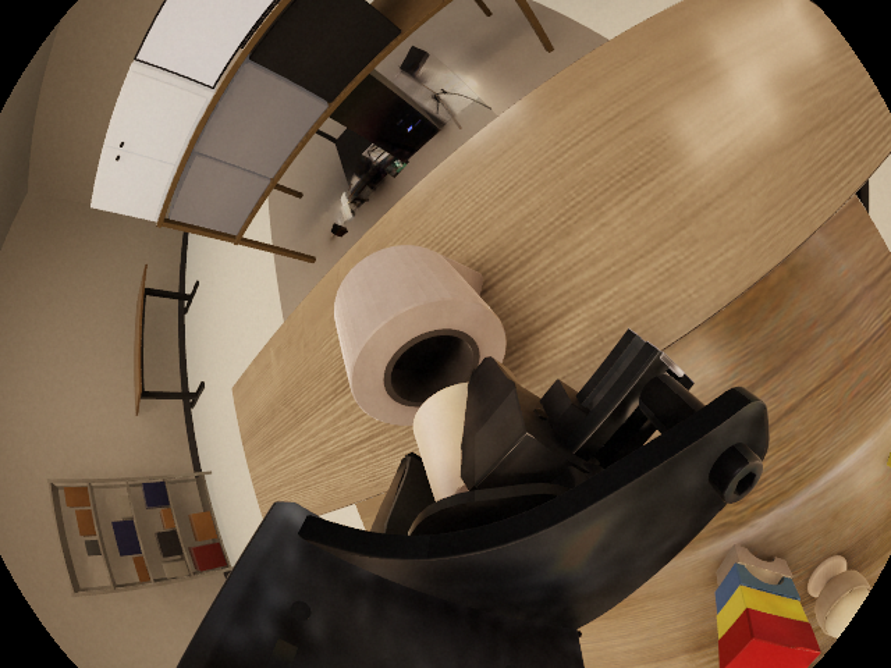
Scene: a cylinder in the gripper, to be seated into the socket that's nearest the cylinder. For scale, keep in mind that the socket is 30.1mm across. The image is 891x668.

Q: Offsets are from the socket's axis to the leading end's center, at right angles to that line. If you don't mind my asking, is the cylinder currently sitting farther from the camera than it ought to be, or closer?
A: farther
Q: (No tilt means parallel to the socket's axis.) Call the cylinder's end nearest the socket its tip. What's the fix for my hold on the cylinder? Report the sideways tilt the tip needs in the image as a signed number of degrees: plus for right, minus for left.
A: -3°
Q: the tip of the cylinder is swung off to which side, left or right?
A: right
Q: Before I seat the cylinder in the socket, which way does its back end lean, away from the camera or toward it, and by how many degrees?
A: Toward the camera, by 6 degrees.
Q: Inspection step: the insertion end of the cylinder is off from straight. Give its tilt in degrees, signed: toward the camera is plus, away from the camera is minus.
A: -6°
